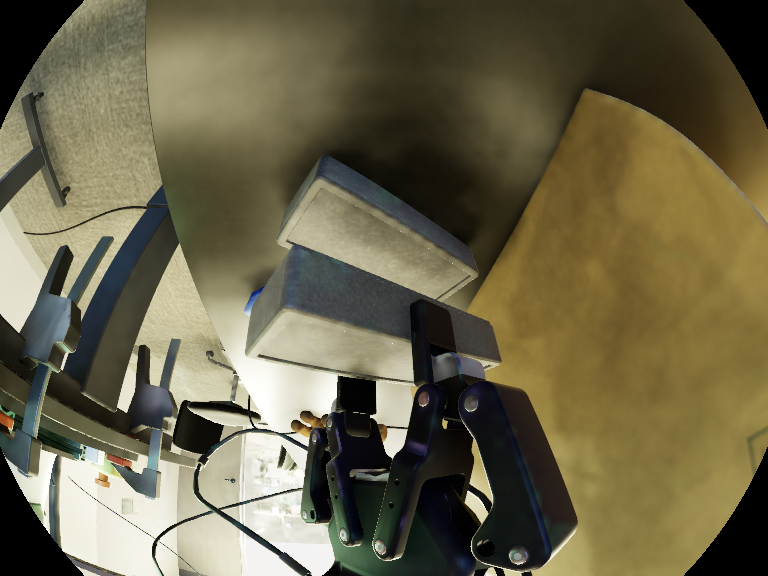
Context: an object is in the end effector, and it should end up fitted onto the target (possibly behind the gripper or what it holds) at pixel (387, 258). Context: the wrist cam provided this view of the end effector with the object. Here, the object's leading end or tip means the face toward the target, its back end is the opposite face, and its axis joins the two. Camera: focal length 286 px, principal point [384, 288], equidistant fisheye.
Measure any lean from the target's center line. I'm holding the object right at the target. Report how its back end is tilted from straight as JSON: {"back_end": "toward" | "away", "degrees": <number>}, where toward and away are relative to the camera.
{"back_end": "away", "degrees": 5}

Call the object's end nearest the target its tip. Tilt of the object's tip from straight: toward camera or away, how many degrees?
Toward, 5°

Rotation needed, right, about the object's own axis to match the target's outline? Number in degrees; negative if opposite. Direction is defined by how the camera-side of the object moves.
0
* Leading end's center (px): [386, 314]
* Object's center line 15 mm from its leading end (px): [389, 341]
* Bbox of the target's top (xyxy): [273, 173, 482, 311]
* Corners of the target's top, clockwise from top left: [318, 173], [482, 274], [428, 311], [273, 243]
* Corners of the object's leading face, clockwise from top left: [295, 240], [491, 321], [432, 350], [253, 302]
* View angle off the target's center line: 46°
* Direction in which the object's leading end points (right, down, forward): [-0.08, -0.83, 0.55]
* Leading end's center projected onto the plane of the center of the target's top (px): [381, 259]
